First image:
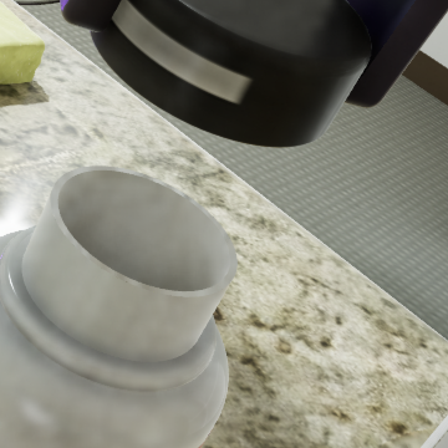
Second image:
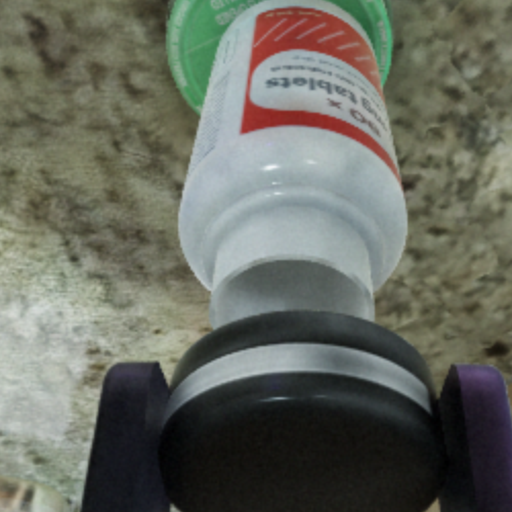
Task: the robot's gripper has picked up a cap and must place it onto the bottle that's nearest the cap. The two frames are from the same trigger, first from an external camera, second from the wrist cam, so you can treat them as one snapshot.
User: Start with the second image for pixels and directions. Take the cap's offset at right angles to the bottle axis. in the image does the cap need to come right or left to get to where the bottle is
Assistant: left
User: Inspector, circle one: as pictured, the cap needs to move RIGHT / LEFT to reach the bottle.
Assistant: Left
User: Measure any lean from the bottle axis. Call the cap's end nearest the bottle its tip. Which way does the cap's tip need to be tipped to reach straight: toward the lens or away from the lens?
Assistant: Away from the lens, by 2°.
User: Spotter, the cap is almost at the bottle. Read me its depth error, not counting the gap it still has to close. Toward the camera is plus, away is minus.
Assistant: +9.9 mm
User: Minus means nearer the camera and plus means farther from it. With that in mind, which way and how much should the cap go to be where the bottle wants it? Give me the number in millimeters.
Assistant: +9.9 mm
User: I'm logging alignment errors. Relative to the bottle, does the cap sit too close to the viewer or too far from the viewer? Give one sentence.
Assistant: It sits too close to the viewer.
